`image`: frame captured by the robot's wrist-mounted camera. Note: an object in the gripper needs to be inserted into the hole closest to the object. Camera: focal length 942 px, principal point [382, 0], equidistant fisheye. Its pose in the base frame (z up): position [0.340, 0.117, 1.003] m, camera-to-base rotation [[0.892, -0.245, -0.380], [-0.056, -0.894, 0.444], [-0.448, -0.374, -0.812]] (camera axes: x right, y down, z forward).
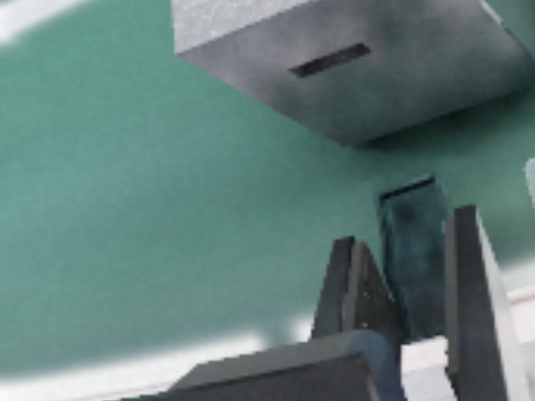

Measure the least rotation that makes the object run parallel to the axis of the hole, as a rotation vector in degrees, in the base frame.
[1, 0, -1]
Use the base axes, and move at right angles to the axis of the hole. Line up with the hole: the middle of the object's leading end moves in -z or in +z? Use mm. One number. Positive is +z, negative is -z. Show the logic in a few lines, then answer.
Move right ≈ -11.6 mm, along [0.91, 0.11, -0.41]
Move away from the camera ≈ -17.8 mm, along [-0.40, -0.05, -0.91]
z: -11.6 × -0.41 + -17.8 × -0.91 = 21.0 mm
Final answer: 21.0
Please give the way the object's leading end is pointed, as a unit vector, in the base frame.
[-0.14, 0.99, -0.01]
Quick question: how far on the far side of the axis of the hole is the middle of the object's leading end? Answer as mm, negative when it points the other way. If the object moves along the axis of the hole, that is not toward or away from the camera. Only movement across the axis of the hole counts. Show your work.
Leading end at [409, 183], hole at [330, 61]
Gap along the axis ≈ 22.4 mm
Pushed straight in, it lands at [391, 87]
Its miss has a component of 36.0 px away from the camera
Scale that way ≈ 2.02 px/mm
Offset = 36.0 / 2.02 = 17.8 mm
Final answer: 17.8
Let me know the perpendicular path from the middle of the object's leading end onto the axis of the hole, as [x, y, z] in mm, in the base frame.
[-3.3, -0.4, 21.0]
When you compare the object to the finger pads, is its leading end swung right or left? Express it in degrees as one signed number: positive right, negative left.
1
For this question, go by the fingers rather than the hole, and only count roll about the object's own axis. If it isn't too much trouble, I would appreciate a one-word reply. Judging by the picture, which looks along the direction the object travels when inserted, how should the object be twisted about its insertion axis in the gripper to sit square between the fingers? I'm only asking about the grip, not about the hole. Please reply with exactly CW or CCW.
CW
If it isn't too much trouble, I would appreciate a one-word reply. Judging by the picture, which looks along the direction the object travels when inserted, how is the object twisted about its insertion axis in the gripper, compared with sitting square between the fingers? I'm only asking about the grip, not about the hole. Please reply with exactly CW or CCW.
CCW
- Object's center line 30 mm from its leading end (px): [437, 323]
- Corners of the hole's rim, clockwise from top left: [286, 69], [360, 42], [373, 52], [300, 78]
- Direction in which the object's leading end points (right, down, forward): [-0.17, -0.85, 0.50]
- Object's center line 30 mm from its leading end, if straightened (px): [435, 324]
